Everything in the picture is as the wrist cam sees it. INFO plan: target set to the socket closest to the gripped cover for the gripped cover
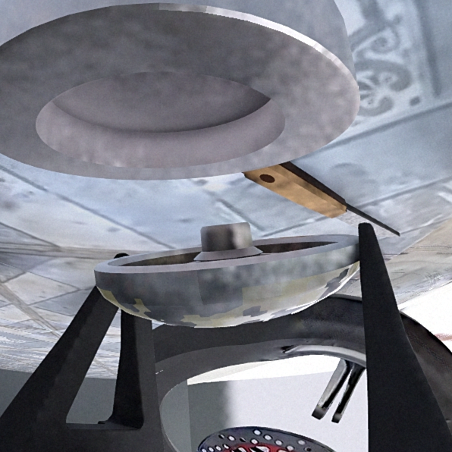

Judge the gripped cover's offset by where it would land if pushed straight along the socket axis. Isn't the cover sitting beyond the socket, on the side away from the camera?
No
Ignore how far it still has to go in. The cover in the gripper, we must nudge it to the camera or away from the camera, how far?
Away from the camera, 5.7 mm.
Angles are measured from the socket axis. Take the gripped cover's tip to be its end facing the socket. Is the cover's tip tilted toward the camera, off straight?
Yes.
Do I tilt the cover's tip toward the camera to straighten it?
No.
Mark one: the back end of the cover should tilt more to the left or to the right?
left
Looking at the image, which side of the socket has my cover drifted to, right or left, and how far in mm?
Right, 18.6 mm
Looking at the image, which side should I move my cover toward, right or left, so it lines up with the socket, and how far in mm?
Left, 18.6 mm
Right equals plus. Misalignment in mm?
18.6 mm
